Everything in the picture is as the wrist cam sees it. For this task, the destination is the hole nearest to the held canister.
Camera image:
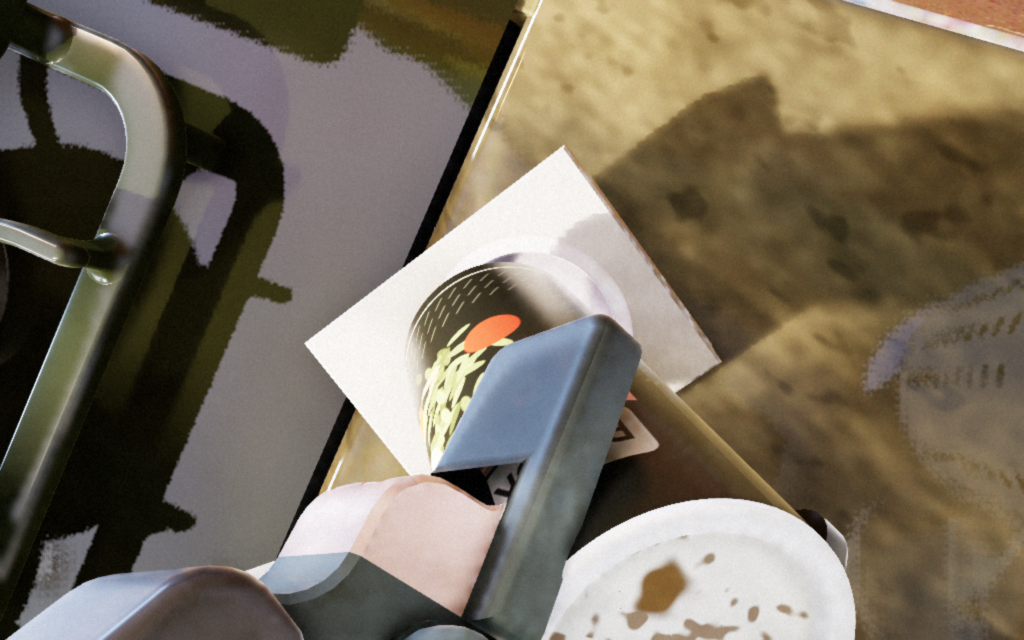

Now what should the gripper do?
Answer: Swing the held canister's rear end 18 degrees left and 7 degrees up in the image, pivoting on its leading end. Move the held canister 5.1 mm right and 1.3 mm down in the image. Then push it straight in.
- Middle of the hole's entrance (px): (529, 339)
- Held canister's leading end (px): (498, 353)
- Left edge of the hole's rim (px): (442, 337)
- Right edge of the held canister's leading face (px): (590, 345)
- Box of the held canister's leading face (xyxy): [404, 261, 589, 439]
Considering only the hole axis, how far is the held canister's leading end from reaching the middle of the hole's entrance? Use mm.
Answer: Can't tell exactly from nearly end-on: about 10 to 29 mm. A look from the side would settle it.
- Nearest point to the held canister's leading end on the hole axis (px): (523, 360)
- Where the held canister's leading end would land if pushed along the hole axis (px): (507, 332)
